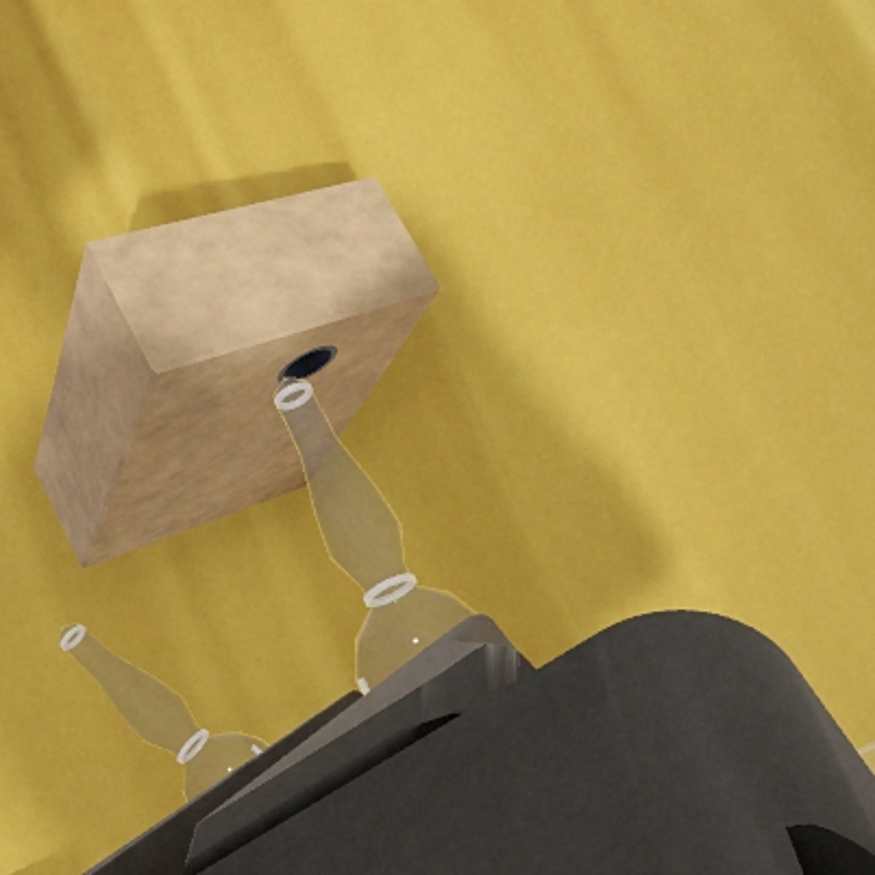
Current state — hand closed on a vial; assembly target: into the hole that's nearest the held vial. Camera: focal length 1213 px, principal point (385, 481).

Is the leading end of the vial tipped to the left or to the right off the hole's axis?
right

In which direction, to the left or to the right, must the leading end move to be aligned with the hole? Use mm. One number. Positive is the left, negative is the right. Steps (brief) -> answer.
Leading end at (284, 377), hole at (307, 365)
Gap along the axis ≈ 1.1 mm
Pushed straight in, it lands at (280, 370)
Its miss has a component of 26.4 px to the left
Scale that way ≈ 7.67 px/mm
Offset = 26.4 / 7.67 = 3.4 mm
Answer: -3.4

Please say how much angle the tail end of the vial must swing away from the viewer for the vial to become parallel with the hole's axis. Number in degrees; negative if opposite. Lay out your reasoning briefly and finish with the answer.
If it were straight, the vial would be seen about 69° from end-on
It's seen about 61° from end-on
Its tail end leans 69 - 61 = 8° toward the viewer, so its leading end points away from the viewer
Answer: 8

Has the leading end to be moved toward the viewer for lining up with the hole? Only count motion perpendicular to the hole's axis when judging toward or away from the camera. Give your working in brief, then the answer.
Leading end at (284, 377), hole at (307, 365)
Gap along the axis ≈ 1.1 mm
Pushed straight in, it lands at (280, 370)
Its miss has a component of 8.2 px toward the viewer
Scale that way ≈ 2.74 px/mm
Offset = 8.2 / 2.74 = 3.0 mm
Answer: no

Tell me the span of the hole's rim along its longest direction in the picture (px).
54

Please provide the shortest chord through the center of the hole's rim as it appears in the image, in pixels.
19

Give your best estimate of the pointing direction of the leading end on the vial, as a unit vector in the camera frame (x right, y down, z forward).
[-0.43, -0.82, 0.38]

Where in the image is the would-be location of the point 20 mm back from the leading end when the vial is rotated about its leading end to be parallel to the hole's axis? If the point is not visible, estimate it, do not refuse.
(356, 509)
